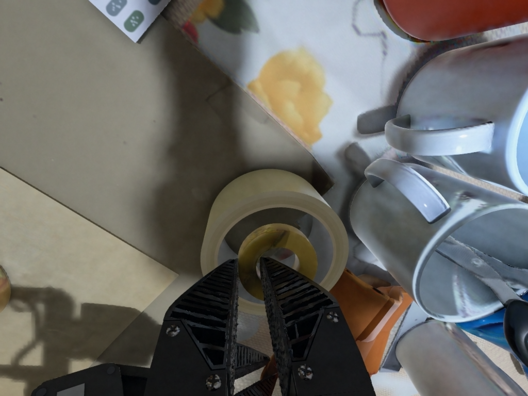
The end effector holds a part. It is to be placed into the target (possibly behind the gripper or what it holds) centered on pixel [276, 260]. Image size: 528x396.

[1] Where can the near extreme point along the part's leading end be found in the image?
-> (266, 224)

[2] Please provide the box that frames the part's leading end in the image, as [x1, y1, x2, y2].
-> [237, 222, 311, 290]

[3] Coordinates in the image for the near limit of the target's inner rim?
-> (264, 209)

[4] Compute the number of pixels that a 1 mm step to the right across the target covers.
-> 1.5

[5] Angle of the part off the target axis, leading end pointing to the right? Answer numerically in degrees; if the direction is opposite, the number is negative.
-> -2

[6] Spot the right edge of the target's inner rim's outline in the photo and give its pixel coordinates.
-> (333, 246)

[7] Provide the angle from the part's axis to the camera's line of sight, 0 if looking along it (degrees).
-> 30°

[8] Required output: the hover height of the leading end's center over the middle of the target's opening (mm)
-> 4 mm

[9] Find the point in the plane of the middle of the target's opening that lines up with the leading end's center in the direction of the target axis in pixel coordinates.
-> (274, 254)

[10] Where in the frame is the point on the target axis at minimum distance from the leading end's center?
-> (277, 264)

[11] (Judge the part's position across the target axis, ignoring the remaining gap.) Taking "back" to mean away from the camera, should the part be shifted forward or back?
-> back

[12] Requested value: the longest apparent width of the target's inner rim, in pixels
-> 117 px

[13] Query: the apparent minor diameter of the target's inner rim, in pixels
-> 96 px

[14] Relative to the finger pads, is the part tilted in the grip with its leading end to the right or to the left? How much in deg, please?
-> Unclear from this view: probably between 33° left and 26° right. A closer look or another angle would help.

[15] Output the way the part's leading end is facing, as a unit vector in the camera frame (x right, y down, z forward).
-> [-0.11, -0.25, 0.96]

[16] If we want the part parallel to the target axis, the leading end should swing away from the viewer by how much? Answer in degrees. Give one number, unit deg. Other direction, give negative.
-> -7

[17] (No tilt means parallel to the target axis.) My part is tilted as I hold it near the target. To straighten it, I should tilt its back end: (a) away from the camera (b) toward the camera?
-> a

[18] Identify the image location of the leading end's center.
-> (275, 258)
